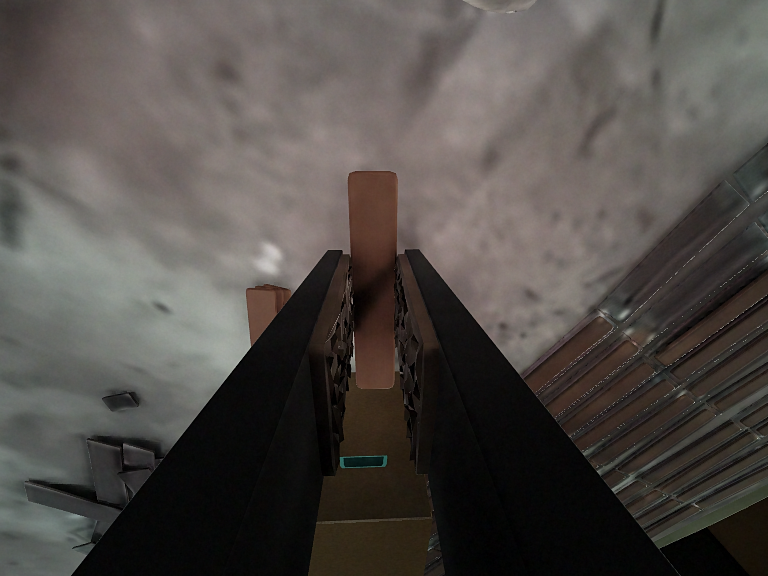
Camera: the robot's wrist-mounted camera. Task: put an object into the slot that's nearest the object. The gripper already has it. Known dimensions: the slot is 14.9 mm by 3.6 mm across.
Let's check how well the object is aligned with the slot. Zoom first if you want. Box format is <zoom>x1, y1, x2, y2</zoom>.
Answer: <zoom>290, 260, 540, 510</zoom>
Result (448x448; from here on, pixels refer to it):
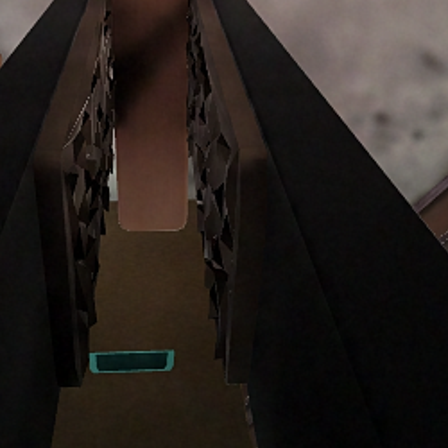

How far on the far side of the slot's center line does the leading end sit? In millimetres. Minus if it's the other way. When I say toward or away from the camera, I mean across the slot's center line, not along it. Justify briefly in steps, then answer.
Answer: Leading end at [152, 230], slot at [131, 361]
Gap along the axis ≈ 33.0 mm
Pushed straight in, it lands at [151, 350]
Its miss has a component of 10.2 px farther from the camera
Scale that way ≈ 4.65 px/mm
Offset = 10.2 / 4.65 = 2.2 mm
Final answer: 2.2

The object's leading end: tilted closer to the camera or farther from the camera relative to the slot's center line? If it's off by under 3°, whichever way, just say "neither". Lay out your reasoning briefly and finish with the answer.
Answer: Leading end at [152, 230]
30 mm back along its center line: [150, 80]
If it were straight, that would be at [154, 85]
The difference has a component of 6.3 px farther from the camera
At about 3.09 px/mm, that's 6.3 / 3.09 = 2.0 mm
Its back end leans asin(2.0 / 30) = 4° that way, so its leading end points closer to the camera
Final answer: closer

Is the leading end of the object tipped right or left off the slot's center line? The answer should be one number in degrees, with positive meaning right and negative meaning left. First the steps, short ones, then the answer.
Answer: Leading end at [152, 230]
30 mm back along its center line: [150, 80]
If it were straight, that would be at [154, 85]
The difference has a component of 3.1 px left
At about 6.34 px/mm, that's 3.1 / 6.34 = 0.5 mm
Its back end leans asin(0.5 / 30) = 1° that way, so its leading end points right
Final answer: 1

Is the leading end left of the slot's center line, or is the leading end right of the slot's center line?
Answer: right

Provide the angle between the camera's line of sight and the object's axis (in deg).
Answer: 49

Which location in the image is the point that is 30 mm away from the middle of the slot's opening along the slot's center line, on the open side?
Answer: [130, 253]

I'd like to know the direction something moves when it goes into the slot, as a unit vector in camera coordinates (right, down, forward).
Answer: [-0.02, 0.90, 0.43]

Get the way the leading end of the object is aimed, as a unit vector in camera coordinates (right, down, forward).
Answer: [0.00, 0.93, 0.37]
